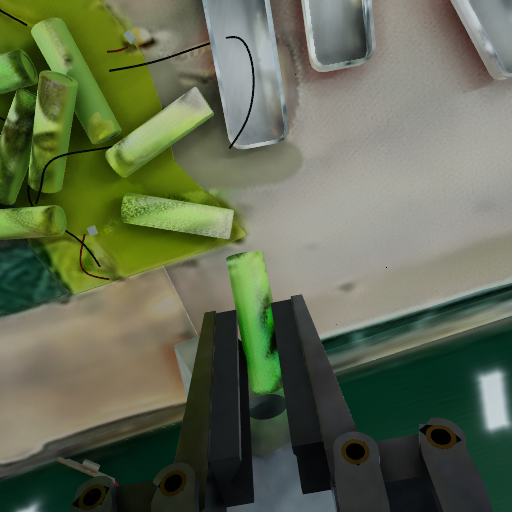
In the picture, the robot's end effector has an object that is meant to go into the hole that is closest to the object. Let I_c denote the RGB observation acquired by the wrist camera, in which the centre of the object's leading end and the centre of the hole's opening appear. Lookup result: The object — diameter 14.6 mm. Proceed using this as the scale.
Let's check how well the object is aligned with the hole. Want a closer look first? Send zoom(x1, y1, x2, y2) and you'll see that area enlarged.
zoom(120, 240, 380, 500)
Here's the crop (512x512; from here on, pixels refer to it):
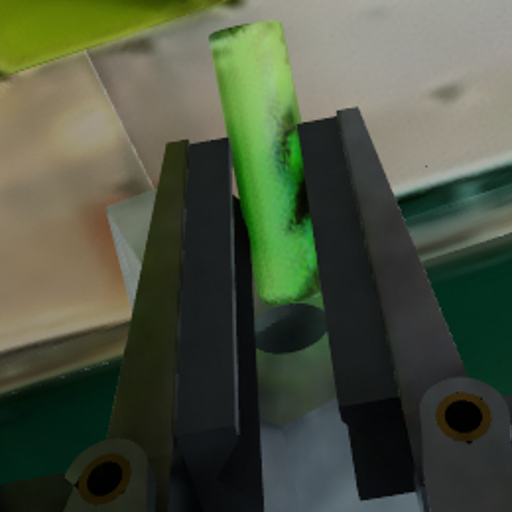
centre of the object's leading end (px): (296, 293)
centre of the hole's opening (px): (288, 327)
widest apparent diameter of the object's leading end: 77 px
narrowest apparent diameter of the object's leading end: 18 px
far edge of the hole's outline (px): (284, 304)
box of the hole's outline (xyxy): [248, 303, 328, 353]
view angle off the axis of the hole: 56 degrees
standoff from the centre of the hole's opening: 4.0 mm
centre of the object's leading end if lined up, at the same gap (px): (284, 309)
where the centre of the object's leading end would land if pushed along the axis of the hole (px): (300, 311)
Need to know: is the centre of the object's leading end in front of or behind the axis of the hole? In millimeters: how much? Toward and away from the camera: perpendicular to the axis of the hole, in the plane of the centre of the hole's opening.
4.2 mm behind
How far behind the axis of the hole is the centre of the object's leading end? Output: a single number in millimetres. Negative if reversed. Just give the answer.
4.2
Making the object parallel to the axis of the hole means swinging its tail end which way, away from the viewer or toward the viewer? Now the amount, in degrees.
19 degrees toward
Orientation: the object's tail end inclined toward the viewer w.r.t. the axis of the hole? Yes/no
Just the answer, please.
no
